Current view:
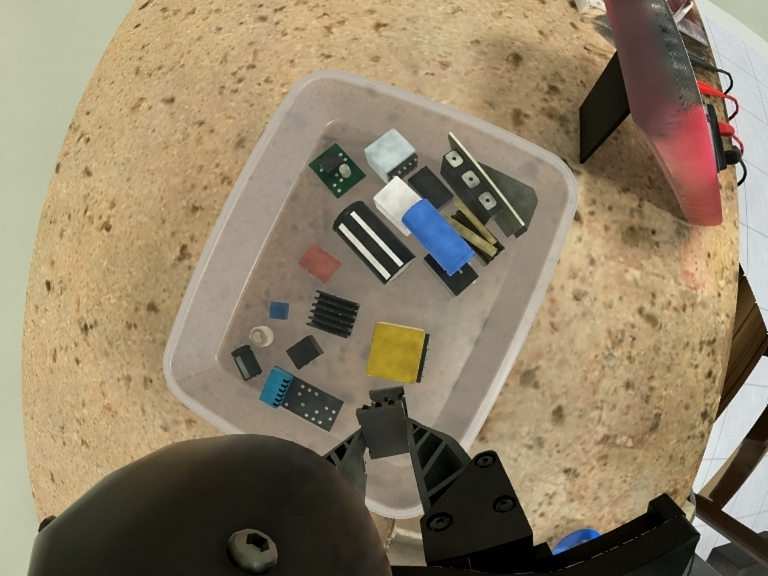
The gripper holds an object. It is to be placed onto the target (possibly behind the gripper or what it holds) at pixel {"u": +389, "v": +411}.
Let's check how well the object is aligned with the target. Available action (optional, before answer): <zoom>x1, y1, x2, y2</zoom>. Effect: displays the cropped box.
<zoom>320, 340, 450, 470</zoom>
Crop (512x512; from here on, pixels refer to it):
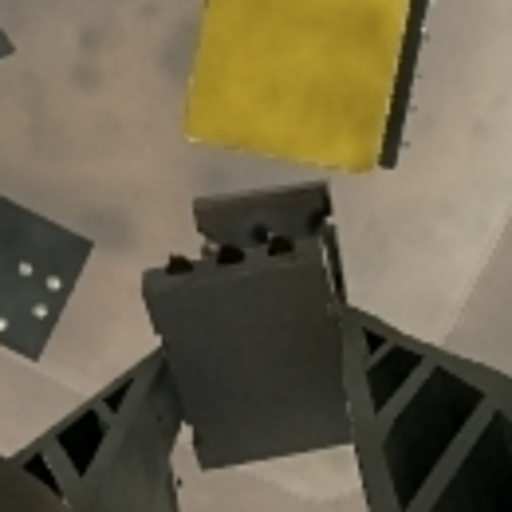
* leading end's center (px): (259,345)
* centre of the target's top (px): (273,280)
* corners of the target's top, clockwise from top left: (190,203), (329,184), (356,354), (219,372)
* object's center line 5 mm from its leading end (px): (259,371)
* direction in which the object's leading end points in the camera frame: [0.00, -0.21, 0.98]
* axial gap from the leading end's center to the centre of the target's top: 45 mm
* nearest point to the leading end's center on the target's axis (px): (245,388)
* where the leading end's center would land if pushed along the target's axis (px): (284,246)
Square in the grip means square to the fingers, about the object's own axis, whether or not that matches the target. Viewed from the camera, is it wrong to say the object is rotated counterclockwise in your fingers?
Yes
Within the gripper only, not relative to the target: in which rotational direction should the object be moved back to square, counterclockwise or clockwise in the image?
Counterclockwise
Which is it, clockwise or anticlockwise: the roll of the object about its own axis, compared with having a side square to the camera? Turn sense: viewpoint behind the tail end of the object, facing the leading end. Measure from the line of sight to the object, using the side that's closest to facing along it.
anticlockwise
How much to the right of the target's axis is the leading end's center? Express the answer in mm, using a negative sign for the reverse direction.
0
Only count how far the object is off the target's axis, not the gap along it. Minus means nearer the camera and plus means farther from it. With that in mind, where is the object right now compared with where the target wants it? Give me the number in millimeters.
-5 mm
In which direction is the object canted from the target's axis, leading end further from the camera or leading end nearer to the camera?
nearer
